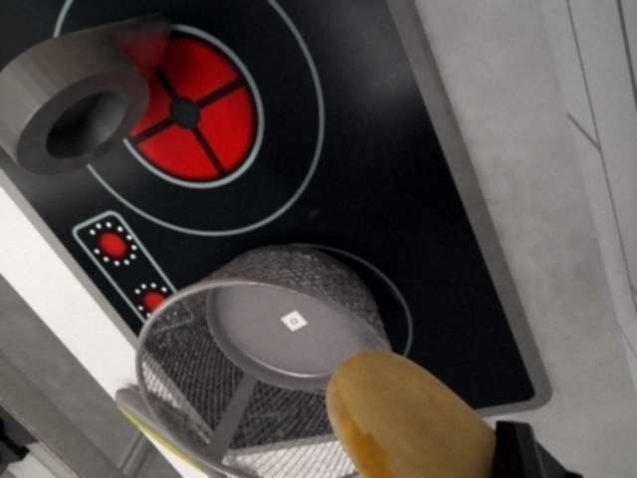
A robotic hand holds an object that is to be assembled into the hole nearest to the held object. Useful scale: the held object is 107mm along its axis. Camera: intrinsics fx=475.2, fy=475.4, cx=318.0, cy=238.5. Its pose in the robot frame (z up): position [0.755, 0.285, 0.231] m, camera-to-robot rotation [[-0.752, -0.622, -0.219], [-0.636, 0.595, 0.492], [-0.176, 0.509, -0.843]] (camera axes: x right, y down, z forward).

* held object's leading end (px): x=340, y=366
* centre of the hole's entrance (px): x=88, y=125
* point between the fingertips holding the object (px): x=480, y=472
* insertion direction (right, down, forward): [-0.67, -0.74, 0.04]
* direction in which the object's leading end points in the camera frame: [-0.72, -0.69, 0.00]
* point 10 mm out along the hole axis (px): x=109, y=149
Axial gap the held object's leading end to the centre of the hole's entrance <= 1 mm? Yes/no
no
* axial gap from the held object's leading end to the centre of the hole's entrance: 105.7 mm
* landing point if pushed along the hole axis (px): x=98, y=92
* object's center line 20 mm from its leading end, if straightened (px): x=387, y=419
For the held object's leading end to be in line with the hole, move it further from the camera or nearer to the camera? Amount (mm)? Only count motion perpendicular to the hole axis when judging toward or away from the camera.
11.6 mm further
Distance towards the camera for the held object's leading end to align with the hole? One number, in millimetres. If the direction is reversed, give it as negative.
-11.6
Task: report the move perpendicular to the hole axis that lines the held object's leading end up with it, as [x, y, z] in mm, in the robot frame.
[-1.0, 14.1, -3.3]
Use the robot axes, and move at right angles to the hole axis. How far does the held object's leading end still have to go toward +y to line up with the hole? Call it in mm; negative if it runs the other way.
14.1
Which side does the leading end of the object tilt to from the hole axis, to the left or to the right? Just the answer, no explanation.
left
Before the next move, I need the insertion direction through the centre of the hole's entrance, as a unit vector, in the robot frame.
[0.96, 0.00, -0.30]
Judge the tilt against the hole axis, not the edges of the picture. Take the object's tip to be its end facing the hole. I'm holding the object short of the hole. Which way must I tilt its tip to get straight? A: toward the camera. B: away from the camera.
B
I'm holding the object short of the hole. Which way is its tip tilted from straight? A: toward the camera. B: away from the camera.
A
